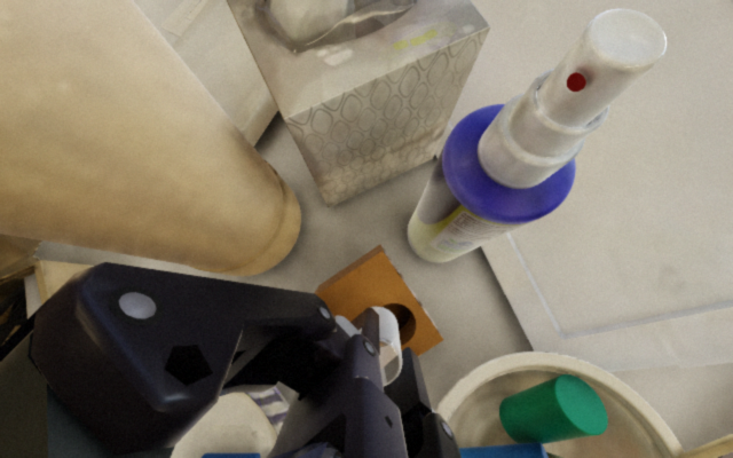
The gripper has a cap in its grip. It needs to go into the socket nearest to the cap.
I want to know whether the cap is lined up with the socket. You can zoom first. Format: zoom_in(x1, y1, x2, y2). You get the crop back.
zoom_in(300, 250, 460, 410)
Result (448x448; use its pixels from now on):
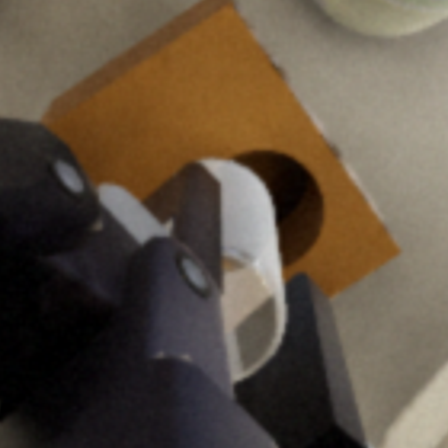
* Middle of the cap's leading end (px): [214, 216]
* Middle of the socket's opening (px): [261, 211]
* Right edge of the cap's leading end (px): [273, 209]
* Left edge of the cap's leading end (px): [156, 223]
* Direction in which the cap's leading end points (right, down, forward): [0.04, -0.05, 1.00]
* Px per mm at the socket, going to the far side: 4.9
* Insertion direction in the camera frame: [0.01, -0.07, 1.00]
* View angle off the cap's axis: 22 degrees
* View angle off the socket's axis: 24 degrees
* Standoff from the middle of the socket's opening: 2.2 mm
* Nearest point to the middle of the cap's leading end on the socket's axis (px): [262, 216]
